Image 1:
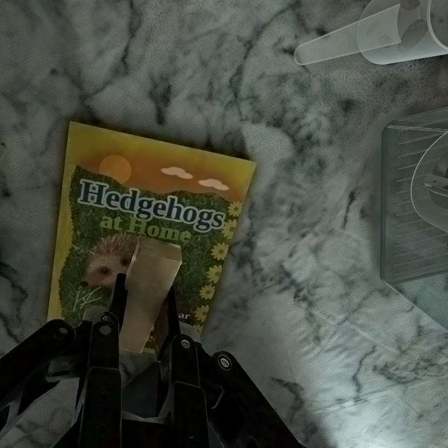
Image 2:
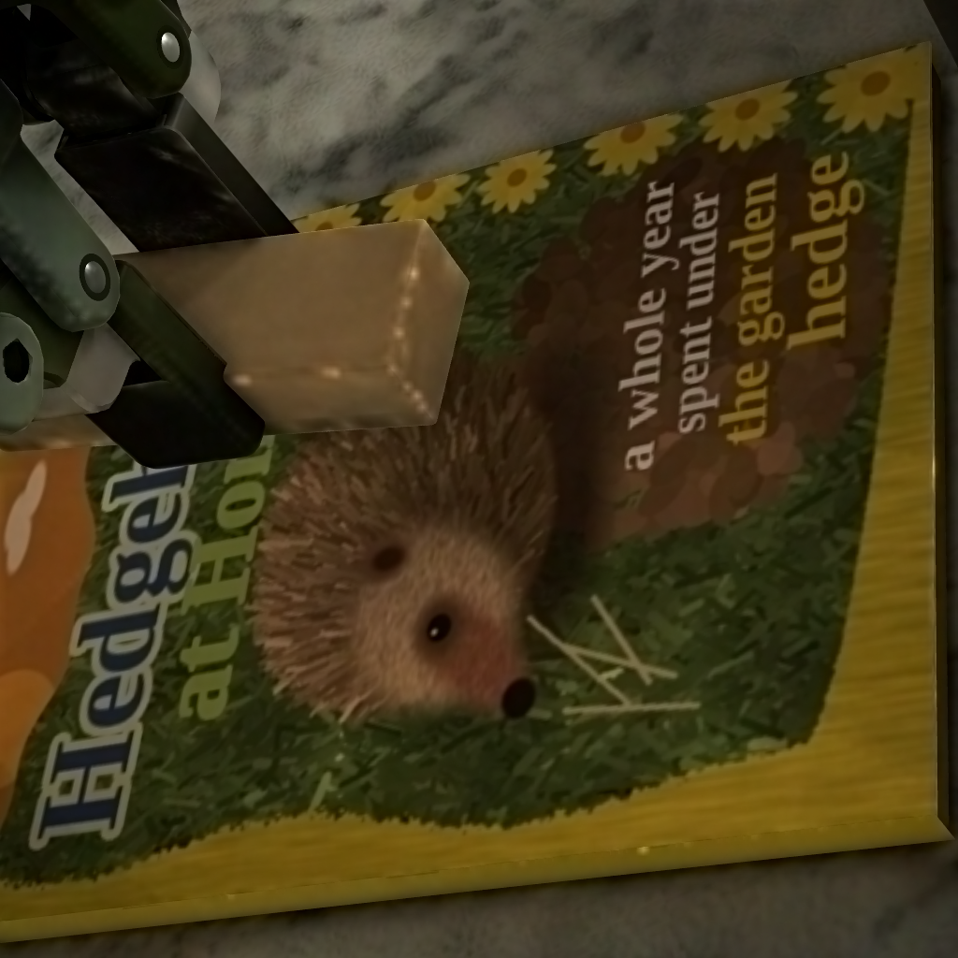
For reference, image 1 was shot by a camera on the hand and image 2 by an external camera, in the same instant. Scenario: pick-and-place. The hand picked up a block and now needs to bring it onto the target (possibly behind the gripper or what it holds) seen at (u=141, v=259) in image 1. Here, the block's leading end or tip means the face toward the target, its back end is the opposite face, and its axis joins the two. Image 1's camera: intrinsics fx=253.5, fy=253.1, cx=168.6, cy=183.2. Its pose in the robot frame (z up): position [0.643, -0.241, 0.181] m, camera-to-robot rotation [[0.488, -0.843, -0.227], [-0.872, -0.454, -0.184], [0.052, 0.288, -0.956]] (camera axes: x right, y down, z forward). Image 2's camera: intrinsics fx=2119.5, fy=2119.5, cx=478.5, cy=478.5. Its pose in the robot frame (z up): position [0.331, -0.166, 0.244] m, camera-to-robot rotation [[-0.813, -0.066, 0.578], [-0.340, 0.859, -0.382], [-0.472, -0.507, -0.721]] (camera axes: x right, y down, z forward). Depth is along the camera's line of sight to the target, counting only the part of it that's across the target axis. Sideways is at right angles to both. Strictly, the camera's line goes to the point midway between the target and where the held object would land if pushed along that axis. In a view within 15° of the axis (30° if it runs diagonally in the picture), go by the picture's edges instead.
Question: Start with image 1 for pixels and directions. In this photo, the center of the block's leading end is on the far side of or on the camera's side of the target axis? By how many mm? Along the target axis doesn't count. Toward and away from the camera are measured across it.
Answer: Camera's side, 2.7 mm
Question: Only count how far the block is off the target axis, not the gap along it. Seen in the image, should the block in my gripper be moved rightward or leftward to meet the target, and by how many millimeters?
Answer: Leftward, 2.0 mm
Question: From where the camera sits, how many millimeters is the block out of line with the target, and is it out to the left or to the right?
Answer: 2.0 mm, to the right
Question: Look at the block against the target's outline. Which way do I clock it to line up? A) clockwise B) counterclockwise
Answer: B
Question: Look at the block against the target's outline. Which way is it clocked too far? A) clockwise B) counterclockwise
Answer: A
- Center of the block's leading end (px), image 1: [141, 287]
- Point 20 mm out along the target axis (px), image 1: [139, 275]
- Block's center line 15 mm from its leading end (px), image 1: [140, 306]
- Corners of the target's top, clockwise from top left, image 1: [69, 120], [257, 161], [192, 358], [44, 340]
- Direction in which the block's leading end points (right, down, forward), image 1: [-0.05, -0.35, 0.93]
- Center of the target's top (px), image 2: [369, 499]
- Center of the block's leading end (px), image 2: [230, 372]
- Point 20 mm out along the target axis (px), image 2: [302, 433]
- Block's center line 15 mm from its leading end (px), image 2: [177, 312]
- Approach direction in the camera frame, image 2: [0.47, 0.51, 0.72]
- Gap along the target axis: 35.6 mm
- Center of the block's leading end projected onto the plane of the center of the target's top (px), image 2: [355, 493]
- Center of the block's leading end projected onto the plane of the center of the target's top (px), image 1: [144, 256]
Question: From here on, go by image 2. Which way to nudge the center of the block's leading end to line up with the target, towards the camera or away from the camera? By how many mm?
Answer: Towards, 3.2 mm
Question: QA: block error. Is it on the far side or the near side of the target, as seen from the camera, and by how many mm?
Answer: Far side, 3.2 mm
